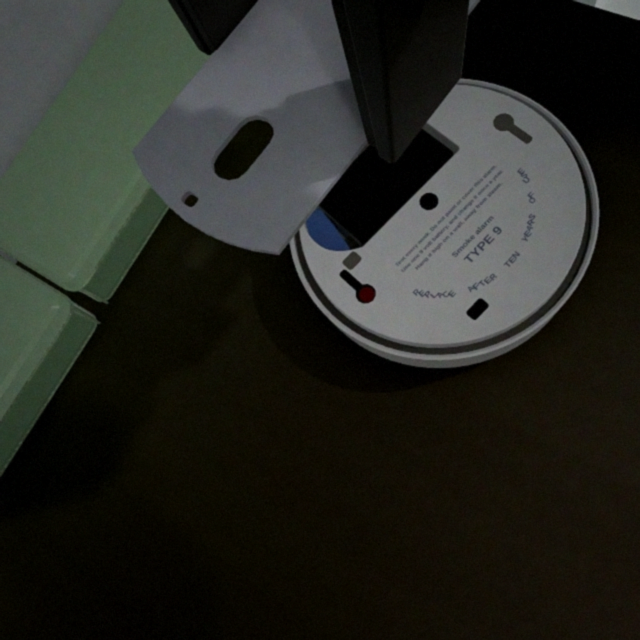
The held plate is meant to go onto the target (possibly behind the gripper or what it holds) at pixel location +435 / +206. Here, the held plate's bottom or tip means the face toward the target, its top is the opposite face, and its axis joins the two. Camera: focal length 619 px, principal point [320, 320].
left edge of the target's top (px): [298, 235]
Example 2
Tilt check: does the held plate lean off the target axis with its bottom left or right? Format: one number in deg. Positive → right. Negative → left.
-0.2
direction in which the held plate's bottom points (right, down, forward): [0.20, 0.26, 0.94]
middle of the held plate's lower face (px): [319, 74]
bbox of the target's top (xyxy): [298, 83, 586, 343]
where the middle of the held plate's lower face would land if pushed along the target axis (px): [365, 216]
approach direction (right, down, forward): [0.20, 0.26, 0.94]
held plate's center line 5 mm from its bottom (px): [315, 59]
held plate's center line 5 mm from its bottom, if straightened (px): [315, 59]
